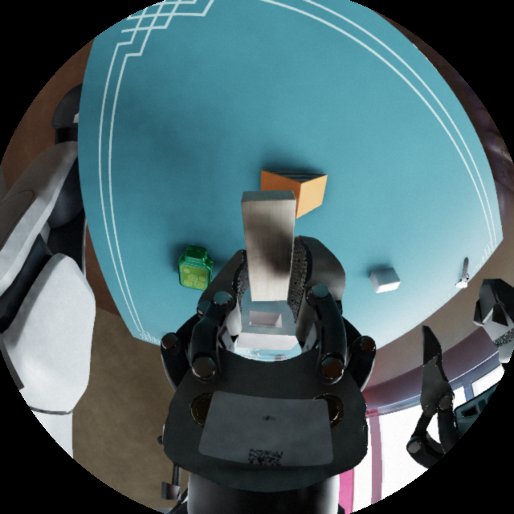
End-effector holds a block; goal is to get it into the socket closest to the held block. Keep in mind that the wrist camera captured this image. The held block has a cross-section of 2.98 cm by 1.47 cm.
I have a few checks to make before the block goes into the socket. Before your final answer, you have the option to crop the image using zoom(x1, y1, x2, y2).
zoom(180, 190, 360, 370)
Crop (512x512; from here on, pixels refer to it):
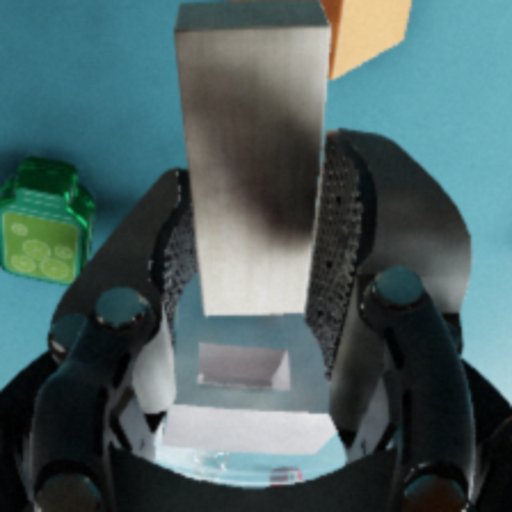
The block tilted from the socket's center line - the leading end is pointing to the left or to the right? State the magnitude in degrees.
12 deg right
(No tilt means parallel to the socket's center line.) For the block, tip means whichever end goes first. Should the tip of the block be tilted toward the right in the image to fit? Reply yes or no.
no
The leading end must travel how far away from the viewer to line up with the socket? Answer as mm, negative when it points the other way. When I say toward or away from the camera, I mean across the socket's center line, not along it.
-9.8
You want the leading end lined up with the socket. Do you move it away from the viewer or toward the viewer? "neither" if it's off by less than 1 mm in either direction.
toward
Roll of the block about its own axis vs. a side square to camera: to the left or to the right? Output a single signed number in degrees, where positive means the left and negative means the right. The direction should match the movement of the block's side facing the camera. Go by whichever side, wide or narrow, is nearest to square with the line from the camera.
-2
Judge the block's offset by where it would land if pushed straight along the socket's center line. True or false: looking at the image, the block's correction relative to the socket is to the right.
True
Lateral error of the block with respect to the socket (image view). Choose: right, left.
Left
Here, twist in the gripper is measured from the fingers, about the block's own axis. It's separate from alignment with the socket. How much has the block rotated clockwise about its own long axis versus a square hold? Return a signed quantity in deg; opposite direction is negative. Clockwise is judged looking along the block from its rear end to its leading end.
-2
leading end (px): x=253, y=295
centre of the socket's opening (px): x=244, y=366
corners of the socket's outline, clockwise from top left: x=199, y=342, x=287, y=350, x=290, y=390, x=197, y=383
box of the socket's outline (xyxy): [197, 342, 290, 390]
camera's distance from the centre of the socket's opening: 18.2 cm
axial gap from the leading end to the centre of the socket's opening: 25.9 mm
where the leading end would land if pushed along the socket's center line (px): x=237, y=337
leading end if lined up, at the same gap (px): x=261, y=327
